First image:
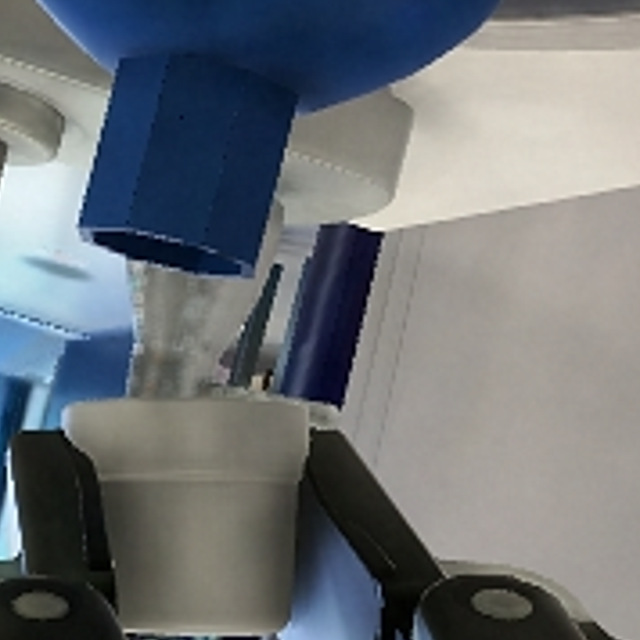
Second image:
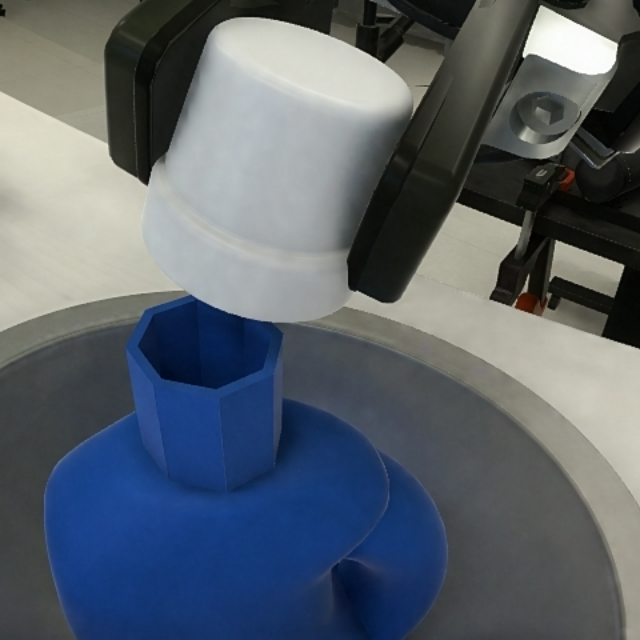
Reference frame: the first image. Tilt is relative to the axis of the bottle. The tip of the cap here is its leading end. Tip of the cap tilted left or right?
Left

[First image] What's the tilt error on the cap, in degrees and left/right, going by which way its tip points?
13.4° left

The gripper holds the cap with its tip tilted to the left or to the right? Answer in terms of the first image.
The tip is tilted to the left.

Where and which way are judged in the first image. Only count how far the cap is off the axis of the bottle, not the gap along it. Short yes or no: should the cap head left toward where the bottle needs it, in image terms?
Yes

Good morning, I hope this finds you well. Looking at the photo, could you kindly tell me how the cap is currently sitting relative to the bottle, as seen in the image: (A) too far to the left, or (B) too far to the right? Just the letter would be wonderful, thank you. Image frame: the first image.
B
